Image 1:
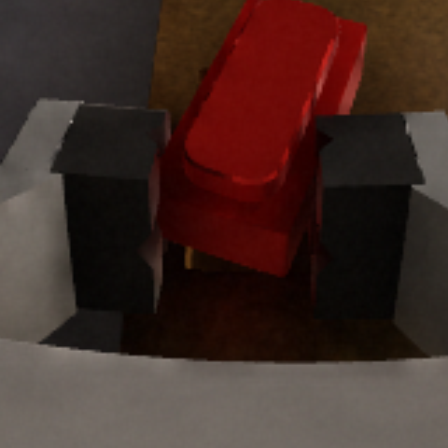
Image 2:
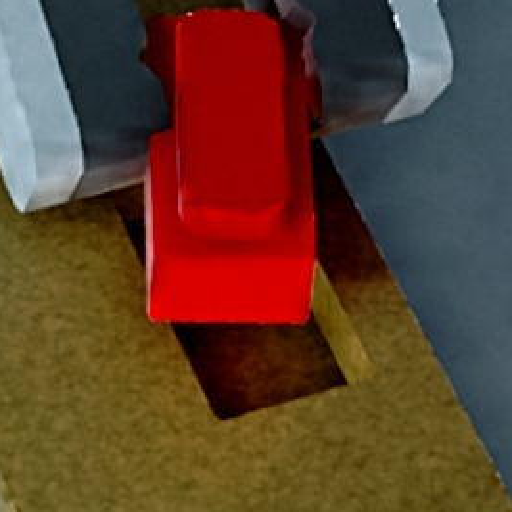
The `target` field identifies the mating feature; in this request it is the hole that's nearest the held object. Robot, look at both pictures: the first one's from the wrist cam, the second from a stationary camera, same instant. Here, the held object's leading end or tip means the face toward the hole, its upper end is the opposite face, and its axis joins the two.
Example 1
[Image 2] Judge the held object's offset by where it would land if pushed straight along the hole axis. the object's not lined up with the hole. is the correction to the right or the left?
to the right
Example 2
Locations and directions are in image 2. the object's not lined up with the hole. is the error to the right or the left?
to the left
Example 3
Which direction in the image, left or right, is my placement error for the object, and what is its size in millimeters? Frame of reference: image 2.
Left, 2.3 mm
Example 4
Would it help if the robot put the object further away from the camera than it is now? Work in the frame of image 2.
No
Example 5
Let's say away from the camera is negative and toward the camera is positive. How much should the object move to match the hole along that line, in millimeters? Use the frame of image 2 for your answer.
+3.2 mm
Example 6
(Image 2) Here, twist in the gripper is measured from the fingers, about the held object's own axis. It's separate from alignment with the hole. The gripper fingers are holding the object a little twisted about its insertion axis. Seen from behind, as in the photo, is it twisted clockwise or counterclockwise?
Clockwise
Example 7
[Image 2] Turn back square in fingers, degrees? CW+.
-18.9°
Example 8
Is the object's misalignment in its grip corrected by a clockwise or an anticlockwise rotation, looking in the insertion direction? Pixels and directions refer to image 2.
Anticlockwise
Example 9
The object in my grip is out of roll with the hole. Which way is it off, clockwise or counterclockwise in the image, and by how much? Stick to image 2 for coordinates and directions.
Clockwise, by 20.0°.
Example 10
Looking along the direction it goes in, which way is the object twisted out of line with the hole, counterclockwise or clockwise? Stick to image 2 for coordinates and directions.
It's twisted 20.0° clockwise out of line.
